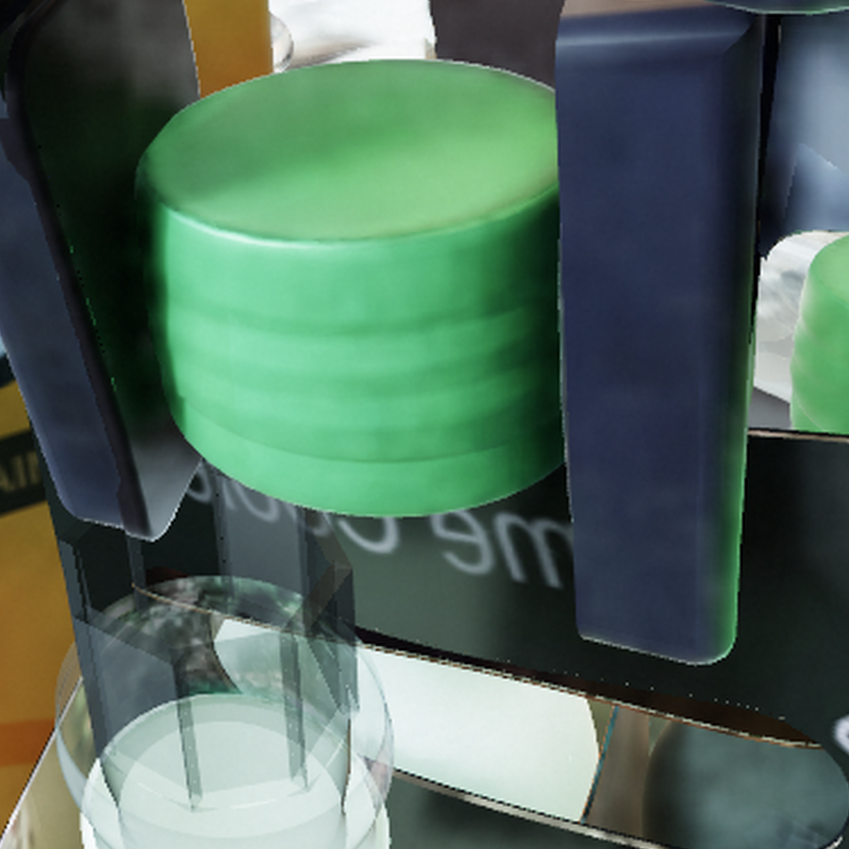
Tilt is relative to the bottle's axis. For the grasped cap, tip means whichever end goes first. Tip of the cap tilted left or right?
Right
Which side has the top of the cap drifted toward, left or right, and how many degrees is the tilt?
Left, 1.8°
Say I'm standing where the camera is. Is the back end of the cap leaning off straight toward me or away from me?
Toward
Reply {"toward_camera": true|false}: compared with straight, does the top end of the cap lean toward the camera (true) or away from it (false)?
{"toward_camera": true}
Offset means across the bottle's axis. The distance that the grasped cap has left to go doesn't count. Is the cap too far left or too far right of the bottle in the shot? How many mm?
Right, 12.1 mm
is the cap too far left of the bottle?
no
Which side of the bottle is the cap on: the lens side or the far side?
the lens side
